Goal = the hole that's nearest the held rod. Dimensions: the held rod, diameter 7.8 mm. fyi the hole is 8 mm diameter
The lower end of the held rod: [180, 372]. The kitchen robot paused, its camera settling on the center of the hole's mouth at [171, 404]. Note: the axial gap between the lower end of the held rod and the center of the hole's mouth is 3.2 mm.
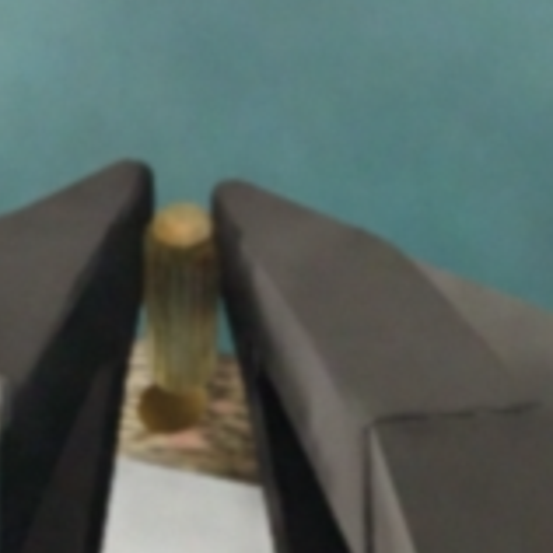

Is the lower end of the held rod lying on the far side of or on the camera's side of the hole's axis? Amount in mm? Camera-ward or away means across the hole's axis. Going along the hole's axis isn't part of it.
far side, 1 mm
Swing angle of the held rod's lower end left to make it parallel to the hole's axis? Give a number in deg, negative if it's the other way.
-14
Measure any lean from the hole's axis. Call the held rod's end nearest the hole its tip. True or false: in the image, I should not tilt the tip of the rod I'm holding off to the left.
True
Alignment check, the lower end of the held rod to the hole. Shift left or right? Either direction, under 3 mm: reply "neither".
neither
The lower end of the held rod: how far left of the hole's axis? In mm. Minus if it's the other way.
-2
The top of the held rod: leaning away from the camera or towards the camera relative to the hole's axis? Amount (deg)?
towards, 6°
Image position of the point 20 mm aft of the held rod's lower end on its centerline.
[182, 254]
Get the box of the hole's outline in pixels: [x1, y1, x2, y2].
[136, 374, 207, 435]
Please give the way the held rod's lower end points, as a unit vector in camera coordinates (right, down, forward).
[0.01, 0.74, 0.67]
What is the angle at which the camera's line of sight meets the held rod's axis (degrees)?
36°
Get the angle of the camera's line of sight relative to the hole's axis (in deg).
38°
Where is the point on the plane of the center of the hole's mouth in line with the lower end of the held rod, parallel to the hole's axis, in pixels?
[188, 389]
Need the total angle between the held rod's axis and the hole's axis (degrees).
15°
